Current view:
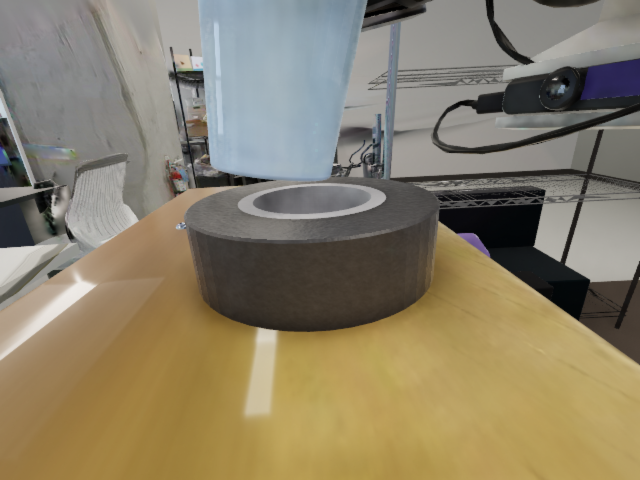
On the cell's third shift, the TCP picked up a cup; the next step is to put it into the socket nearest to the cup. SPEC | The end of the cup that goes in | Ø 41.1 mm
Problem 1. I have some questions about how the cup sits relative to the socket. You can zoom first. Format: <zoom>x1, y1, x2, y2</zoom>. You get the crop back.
<zoom>110, 0, 430, 320</zoom>
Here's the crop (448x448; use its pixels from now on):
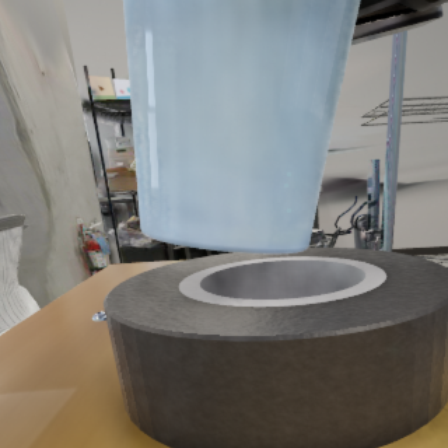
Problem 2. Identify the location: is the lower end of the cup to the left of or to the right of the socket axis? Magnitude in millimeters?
Left, 13 mm
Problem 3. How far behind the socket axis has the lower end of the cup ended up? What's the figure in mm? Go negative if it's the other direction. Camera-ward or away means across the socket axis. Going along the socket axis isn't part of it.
-6
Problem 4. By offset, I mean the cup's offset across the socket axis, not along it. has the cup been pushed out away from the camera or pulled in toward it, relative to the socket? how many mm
pulled in toward the camera, 6 mm
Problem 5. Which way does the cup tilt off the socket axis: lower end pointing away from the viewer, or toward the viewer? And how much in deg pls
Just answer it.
Toward, 2 degrees
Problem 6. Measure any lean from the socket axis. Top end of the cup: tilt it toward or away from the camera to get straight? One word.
toward
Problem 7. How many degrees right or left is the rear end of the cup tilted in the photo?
9° right.
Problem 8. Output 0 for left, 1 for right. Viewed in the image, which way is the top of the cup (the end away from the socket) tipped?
1
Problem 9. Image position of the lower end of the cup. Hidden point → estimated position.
(227, 240)
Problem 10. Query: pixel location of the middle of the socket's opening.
(282, 276)
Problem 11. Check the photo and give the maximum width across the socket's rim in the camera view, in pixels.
165 px
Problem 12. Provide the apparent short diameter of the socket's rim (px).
39 px
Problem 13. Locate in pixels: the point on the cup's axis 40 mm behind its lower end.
(240, 42)
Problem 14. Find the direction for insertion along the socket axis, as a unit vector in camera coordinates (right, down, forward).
[0.05, 0.93, 0.36]
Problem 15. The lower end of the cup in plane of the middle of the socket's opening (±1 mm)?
No
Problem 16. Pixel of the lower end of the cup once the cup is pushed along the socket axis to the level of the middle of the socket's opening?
(231, 285)
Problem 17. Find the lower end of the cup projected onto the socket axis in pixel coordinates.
(280, 233)
